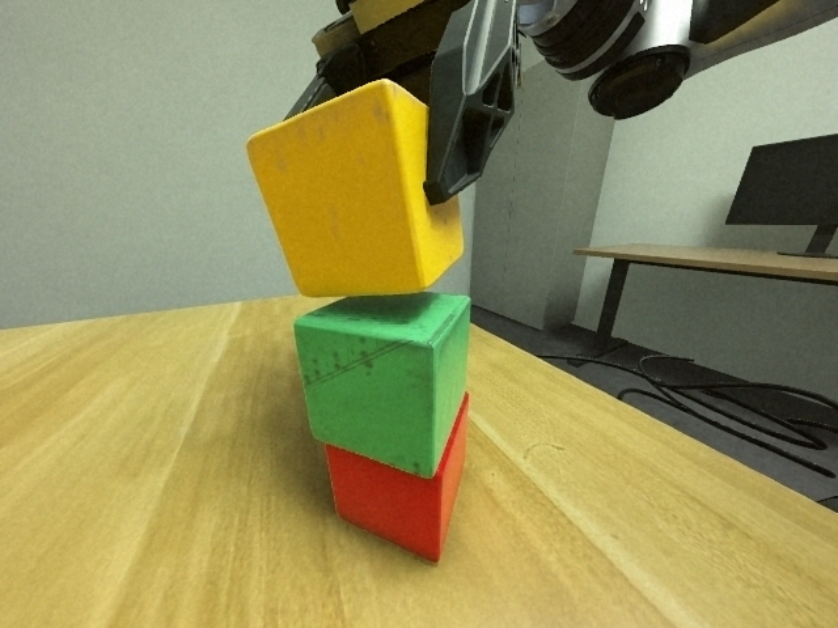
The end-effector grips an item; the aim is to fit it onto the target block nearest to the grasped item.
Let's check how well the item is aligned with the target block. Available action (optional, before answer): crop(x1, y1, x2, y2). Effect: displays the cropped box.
crop(250, 120, 560, 430)
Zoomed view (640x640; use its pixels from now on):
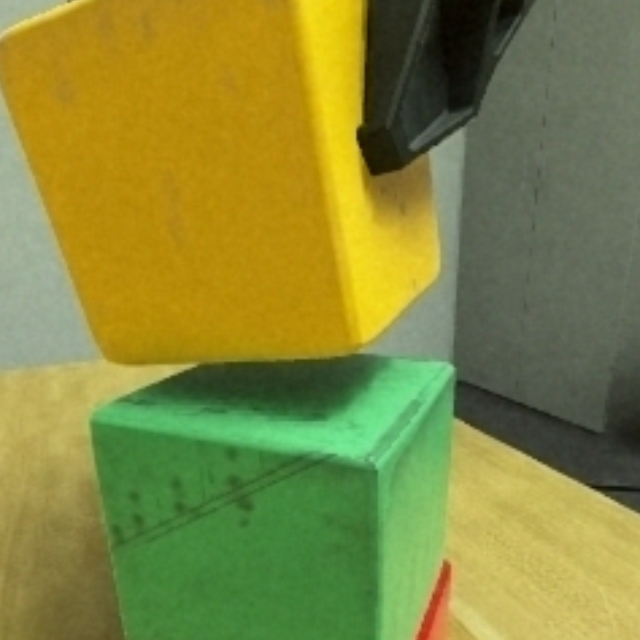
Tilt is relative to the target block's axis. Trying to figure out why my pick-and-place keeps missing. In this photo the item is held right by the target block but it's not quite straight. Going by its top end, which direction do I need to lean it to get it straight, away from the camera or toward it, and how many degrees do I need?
Away from the camera, 2°
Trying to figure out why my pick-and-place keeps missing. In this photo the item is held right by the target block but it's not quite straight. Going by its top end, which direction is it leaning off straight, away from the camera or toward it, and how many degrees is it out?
Toward the camera, 2°
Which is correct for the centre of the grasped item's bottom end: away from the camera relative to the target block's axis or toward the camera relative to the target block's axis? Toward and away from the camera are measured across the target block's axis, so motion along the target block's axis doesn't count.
away
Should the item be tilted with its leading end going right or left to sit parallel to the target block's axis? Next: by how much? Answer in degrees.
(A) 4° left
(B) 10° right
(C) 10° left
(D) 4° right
C
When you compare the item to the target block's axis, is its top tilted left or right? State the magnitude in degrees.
10° left
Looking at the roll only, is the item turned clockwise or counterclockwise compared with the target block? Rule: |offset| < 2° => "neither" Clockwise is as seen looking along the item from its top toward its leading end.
neither
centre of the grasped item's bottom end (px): [289, 319]
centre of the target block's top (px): [293, 381]
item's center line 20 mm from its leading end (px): [258, 183]
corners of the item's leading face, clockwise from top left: [98, 370], [249, 297], [445, 277], [363, 360]
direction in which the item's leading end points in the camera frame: [0.18, 0.91, 0.38]
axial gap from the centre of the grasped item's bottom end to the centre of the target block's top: 7.5 mm
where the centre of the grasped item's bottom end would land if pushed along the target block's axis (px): [291, 365]
